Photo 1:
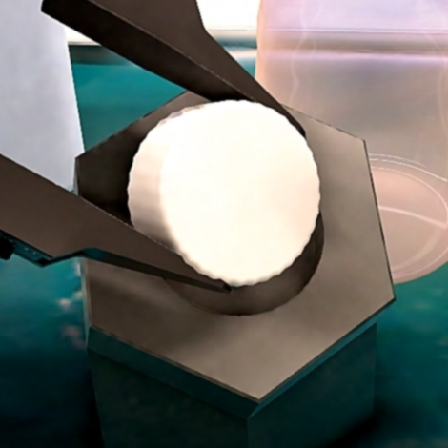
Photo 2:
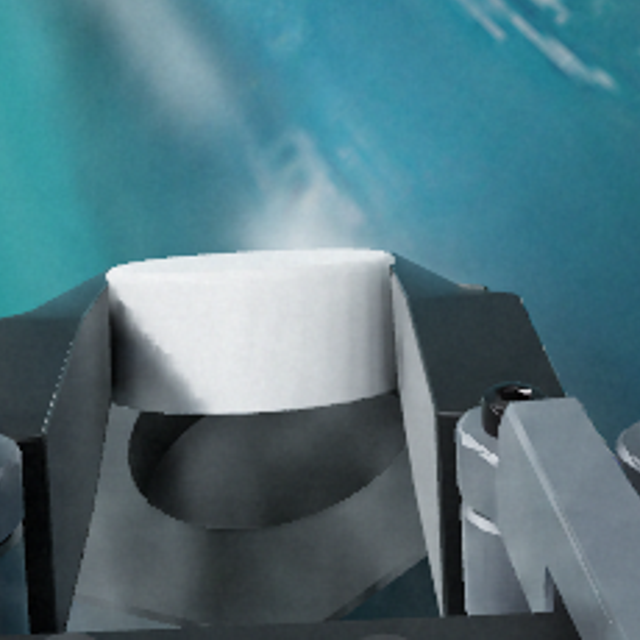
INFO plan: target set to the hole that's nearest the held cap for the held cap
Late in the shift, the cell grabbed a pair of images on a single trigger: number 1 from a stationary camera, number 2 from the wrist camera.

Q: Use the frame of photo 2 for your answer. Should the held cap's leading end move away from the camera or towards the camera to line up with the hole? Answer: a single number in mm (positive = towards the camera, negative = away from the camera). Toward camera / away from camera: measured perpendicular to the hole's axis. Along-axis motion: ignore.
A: -7.8

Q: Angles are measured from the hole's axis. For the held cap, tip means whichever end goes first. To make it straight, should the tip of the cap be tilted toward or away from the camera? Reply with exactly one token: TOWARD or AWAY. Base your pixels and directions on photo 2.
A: AWAY

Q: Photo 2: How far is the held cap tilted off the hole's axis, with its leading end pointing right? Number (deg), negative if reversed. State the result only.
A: -12
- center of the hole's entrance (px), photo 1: [235, 227]
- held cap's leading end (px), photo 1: [208, 193]
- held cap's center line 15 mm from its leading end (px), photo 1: [244, 192]
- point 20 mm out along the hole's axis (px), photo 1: [250, 192]
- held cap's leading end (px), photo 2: [256, 387]
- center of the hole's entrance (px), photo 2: [273, 417]
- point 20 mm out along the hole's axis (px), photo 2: [240, 285]
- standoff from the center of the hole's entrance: 10.4 mm
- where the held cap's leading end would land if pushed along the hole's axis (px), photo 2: [274, 457]
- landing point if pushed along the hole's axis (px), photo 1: [202, 211]

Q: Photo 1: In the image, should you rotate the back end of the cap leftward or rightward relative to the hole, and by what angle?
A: Leftward, 27°

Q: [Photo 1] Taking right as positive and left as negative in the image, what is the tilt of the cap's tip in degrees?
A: -27°
